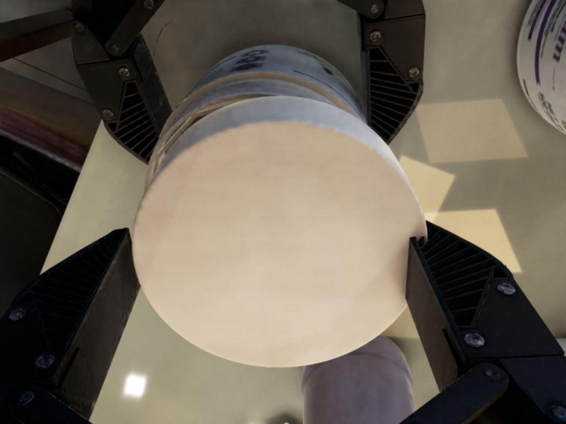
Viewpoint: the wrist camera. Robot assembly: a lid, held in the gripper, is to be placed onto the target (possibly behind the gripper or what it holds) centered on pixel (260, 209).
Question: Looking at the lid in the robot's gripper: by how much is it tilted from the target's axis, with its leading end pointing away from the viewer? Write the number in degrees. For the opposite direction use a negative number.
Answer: 0.7
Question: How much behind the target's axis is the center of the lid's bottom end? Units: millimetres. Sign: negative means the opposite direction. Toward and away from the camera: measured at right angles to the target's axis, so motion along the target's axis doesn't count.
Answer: 0
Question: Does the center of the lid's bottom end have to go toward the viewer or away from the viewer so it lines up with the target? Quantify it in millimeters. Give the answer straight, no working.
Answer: 0 mm
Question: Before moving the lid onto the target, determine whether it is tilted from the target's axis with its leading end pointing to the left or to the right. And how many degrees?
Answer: Left, 3.8°
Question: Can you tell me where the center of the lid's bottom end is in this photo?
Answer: (279, 223)
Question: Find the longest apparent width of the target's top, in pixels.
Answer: 235 px
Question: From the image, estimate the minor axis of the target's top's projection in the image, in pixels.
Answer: 204 px
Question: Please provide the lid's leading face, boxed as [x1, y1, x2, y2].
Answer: [149, 95, 409, 323]
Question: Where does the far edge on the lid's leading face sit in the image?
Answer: (262, 322)
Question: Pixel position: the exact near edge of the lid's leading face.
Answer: (302, 97)
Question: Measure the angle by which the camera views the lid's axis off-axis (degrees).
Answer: 29.8°
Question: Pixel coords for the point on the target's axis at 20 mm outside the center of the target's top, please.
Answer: (254, 235)
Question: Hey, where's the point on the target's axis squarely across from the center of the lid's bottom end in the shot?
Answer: (258, 219)
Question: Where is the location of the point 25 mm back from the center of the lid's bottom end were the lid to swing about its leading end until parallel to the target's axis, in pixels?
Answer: (275, 259)
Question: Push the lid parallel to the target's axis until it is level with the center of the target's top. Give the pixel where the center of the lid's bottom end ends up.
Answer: (281, 213)
